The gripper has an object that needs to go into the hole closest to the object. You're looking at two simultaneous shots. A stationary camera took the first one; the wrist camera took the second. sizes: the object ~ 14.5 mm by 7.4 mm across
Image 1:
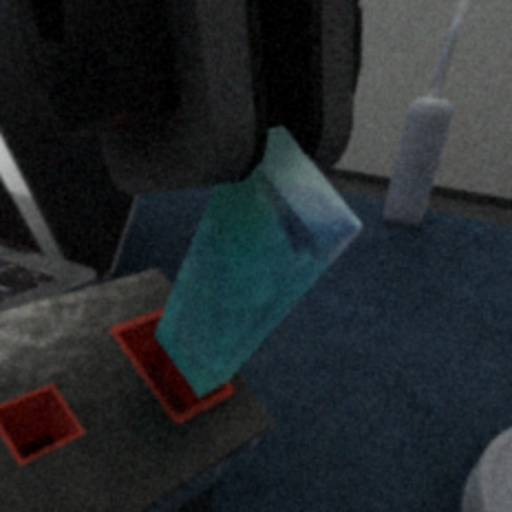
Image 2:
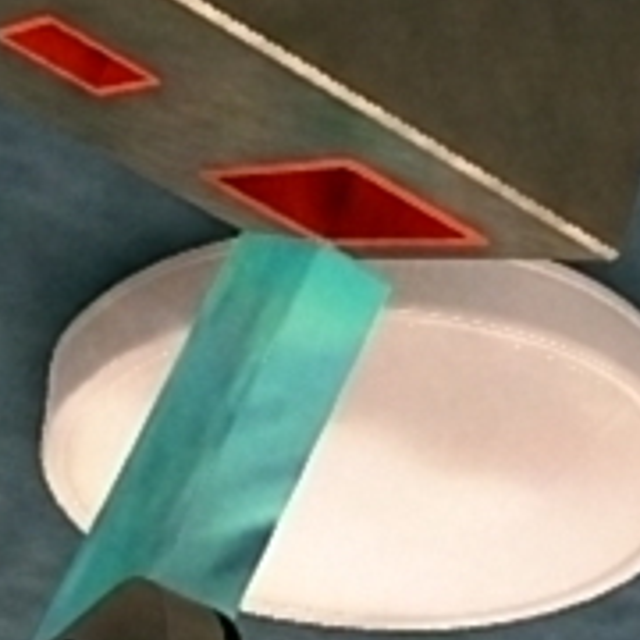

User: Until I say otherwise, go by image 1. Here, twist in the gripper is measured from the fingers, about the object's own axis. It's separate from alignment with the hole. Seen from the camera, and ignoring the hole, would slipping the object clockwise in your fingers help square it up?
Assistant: Yes

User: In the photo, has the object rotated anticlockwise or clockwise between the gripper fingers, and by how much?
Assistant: It has rotated 6° anticlockwise between the fingers.

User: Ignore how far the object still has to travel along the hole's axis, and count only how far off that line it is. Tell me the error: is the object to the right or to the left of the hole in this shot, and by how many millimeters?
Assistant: To the right, 2.7 millimeters

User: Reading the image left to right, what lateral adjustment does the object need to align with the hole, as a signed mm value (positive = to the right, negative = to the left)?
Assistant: -2.7 mm

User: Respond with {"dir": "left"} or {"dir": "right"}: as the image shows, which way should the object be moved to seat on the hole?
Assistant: {"dir": "left"}

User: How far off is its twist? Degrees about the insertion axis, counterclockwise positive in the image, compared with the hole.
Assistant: +3

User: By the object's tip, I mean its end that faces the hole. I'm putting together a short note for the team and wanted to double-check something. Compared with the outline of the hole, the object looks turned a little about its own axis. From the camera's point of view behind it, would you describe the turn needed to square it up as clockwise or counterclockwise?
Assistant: Clockwise

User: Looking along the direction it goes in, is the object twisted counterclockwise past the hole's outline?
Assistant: Yes.

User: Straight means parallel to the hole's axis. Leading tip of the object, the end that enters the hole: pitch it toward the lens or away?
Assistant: Toward the lens

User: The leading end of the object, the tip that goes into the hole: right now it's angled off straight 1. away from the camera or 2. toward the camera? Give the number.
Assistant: 1

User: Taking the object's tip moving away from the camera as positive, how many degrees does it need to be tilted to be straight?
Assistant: -6°
